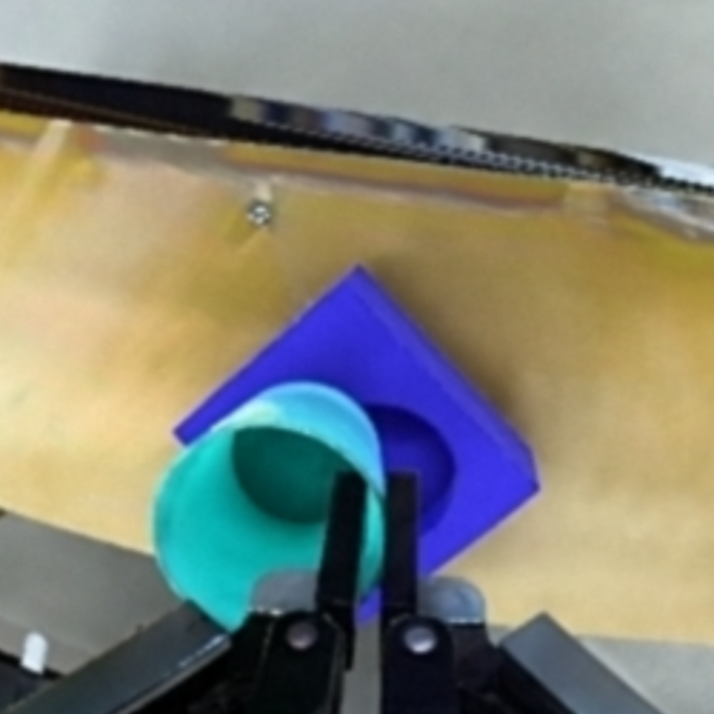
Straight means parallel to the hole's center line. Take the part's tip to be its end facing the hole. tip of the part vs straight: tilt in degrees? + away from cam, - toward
+7°

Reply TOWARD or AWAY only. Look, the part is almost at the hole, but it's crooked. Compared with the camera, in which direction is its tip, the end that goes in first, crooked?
AWAY

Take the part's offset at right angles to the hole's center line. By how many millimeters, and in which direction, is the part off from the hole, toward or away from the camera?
5 mm toward the camera

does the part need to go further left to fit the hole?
no

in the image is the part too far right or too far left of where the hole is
too far left
